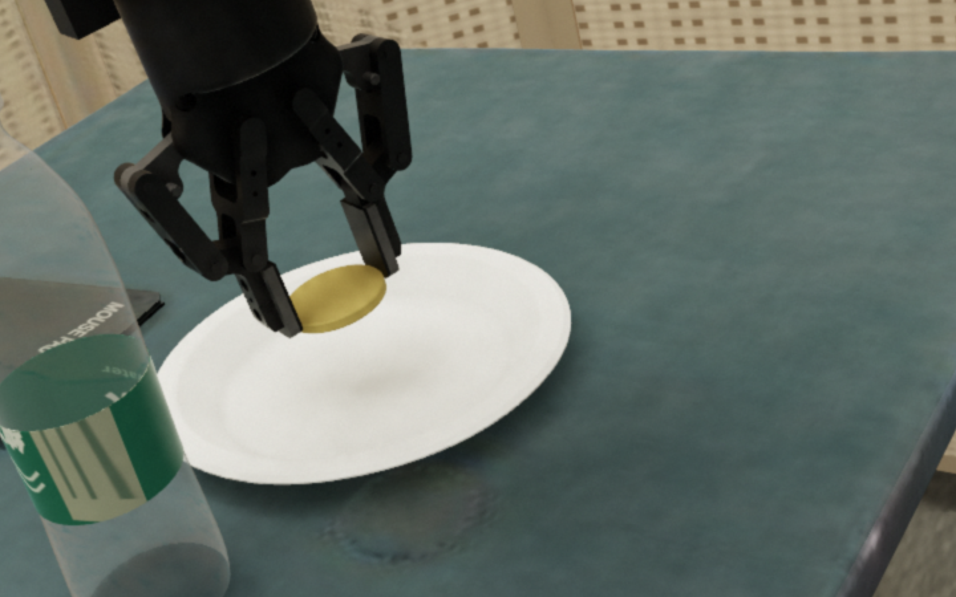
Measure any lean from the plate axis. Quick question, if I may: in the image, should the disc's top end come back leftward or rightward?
It should come back 6° rightward.
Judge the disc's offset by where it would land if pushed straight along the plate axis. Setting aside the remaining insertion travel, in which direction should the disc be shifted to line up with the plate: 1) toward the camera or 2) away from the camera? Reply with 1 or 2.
2
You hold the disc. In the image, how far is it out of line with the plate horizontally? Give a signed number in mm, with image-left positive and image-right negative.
+2.9 mm
